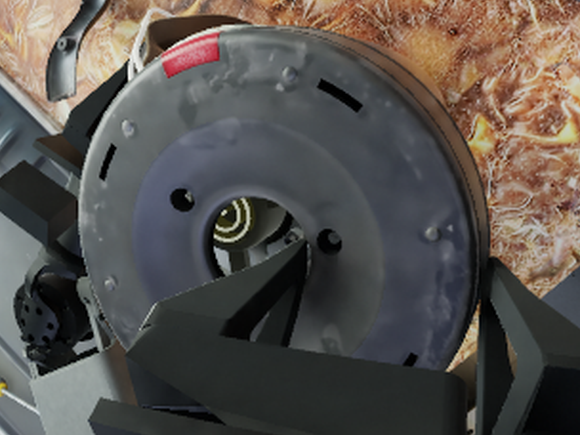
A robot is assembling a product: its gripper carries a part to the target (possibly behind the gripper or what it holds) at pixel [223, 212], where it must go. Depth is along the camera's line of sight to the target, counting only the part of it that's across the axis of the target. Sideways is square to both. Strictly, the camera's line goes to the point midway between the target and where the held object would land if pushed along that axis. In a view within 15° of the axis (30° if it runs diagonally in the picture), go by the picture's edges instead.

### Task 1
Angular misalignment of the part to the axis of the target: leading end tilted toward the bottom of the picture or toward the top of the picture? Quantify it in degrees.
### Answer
down, 1°
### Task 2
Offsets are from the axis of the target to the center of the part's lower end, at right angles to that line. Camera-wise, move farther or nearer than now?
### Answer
Farther
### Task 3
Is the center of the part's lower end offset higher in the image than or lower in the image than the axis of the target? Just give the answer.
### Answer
lower
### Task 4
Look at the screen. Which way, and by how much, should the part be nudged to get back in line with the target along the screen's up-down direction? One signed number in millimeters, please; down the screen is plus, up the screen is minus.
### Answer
-19.9 mm
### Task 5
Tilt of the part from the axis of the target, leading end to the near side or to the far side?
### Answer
far side
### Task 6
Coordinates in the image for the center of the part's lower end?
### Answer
(280, 234)
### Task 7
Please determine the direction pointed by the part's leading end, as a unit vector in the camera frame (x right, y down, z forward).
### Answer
[0.33, -0.34, 0.88]
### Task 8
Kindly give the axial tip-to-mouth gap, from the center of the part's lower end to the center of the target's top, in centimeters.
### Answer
1.02 cm
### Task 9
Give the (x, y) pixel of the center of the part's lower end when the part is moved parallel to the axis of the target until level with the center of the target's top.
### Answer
(291, 226)
